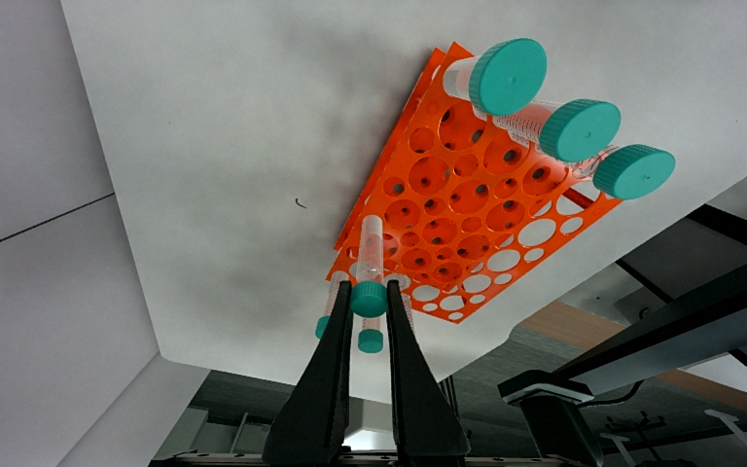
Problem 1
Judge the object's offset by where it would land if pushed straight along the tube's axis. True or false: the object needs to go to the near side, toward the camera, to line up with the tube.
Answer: True
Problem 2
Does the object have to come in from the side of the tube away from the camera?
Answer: Yes
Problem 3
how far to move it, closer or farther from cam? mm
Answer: closer, 5.6 mm
